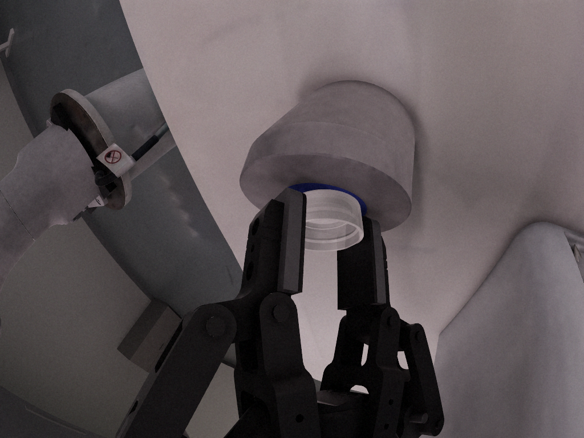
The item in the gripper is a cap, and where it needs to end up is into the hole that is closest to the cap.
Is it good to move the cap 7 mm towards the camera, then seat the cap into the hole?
Not yet. That move goes the wrong way. Swing the cap's rear end 10° left and 7° away from the camera, pivoting on its leading end. Shift the cap 7 mm away from the camera. Then slide it straight in.
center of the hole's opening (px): [323, 205]
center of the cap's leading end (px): [323, 209]
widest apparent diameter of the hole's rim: 71 px
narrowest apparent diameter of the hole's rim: 30 px
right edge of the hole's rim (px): [358, 211]
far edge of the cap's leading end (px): [320, 225]
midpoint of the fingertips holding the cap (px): [323, 227]
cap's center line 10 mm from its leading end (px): [323, 230]
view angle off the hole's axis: 66°
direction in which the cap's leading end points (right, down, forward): [0.04, -0.89, 0.46]
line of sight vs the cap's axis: 60°
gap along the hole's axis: 5 mm
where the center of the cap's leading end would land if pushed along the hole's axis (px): [325, 198]
